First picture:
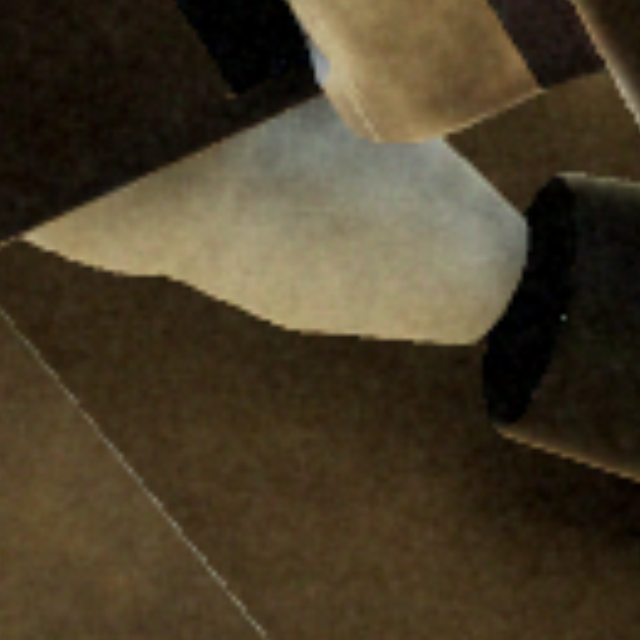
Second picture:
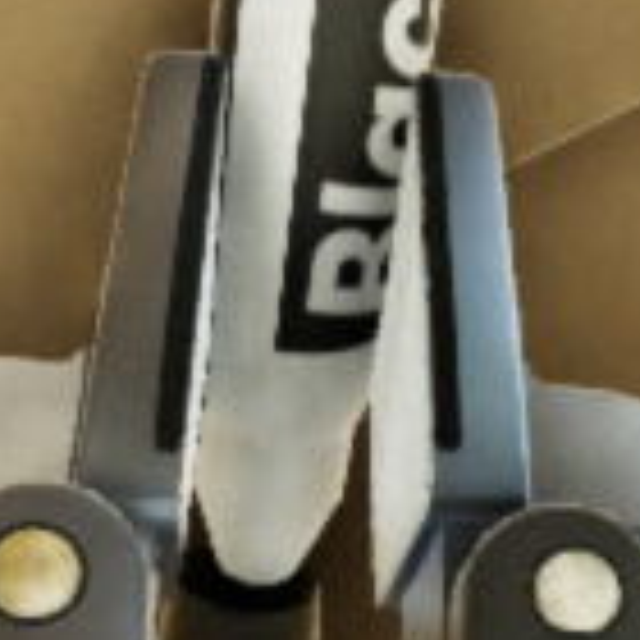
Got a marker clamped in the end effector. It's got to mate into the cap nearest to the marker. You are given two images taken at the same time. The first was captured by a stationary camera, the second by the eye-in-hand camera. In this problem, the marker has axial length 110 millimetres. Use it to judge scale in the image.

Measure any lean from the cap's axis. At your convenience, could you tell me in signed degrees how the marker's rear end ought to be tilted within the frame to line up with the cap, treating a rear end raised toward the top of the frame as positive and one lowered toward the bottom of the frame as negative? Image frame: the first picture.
-10.2°

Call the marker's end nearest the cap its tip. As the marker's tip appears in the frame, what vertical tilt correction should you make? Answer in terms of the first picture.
Tip tilted up

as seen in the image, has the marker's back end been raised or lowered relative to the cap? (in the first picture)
it's been raised.

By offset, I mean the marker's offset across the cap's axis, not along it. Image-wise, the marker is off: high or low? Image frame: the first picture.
High

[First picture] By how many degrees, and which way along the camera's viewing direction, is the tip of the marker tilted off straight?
8.9° away from the camera

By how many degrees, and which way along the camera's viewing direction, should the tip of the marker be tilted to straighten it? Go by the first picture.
8.9° toward the camera
